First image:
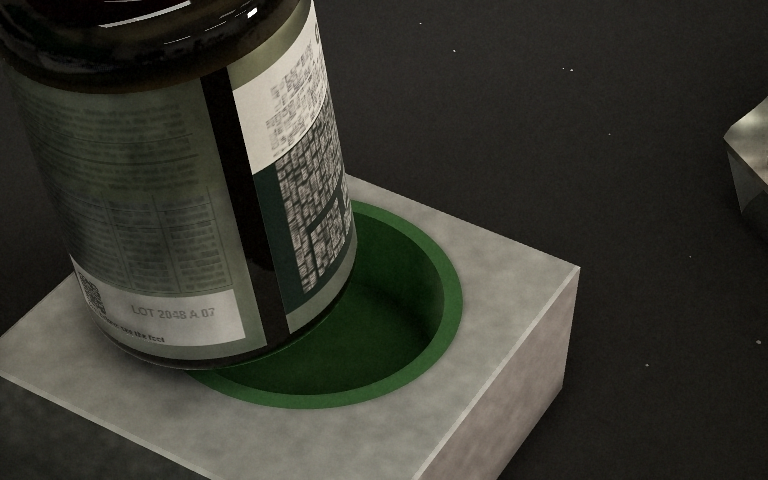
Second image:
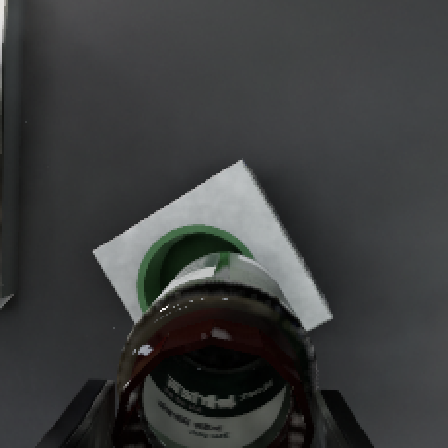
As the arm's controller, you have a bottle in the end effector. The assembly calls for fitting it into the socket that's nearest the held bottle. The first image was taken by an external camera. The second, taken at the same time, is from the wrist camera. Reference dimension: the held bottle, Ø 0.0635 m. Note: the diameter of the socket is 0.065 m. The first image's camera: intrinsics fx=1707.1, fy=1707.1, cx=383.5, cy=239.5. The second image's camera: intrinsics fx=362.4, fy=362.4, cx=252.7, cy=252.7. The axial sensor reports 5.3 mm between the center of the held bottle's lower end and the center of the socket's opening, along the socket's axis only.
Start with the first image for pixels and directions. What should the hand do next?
Tilt the bottle's rear end 9.4° right and 3.2° away from the camera, pivoting on its leading end. Move the bottle 18.7 mm right and 1.2 mm towards the camera. Then slide it straight in.
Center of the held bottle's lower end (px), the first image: [223, 274]
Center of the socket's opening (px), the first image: [304, 294]
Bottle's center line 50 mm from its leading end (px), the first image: [179, 109]
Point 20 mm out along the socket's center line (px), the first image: [305, 228]
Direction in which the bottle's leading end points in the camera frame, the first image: [0.12, 0.71, 0.69]
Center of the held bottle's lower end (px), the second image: [225, 308]
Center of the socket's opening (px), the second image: [198, 289]
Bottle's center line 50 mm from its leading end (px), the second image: [222, 341]
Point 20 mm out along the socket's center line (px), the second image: [188, 296]
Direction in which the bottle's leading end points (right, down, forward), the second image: [-0.05, -0.12, 0.99]
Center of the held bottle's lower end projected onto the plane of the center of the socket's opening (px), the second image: [227, 306]
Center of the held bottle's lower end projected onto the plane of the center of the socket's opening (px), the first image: [224, 291]
